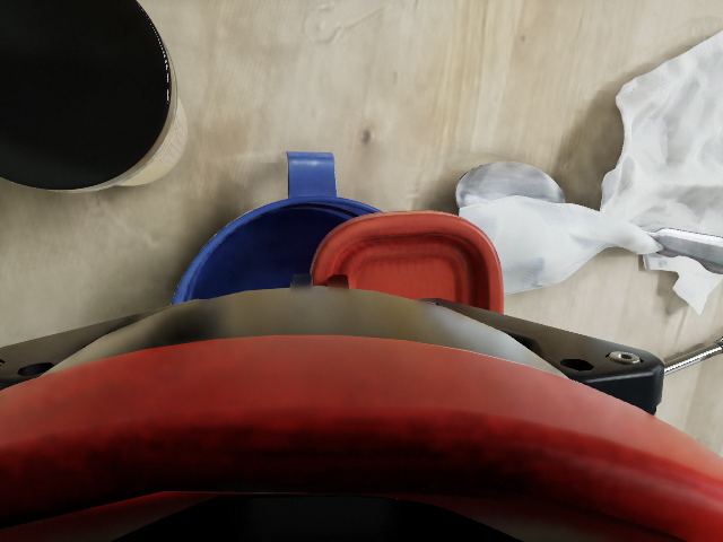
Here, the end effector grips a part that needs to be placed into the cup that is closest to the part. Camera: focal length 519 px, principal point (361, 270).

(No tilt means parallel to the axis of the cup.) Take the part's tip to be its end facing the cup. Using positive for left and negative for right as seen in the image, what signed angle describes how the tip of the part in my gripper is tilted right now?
-11.2°
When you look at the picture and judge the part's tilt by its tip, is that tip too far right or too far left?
The tip is too far right.
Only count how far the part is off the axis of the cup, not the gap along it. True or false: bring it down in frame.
True
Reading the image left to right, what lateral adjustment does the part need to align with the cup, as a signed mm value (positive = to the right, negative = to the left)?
-27.5 mm
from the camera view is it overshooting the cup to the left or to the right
to the right
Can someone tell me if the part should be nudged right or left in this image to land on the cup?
It should be nudged left.
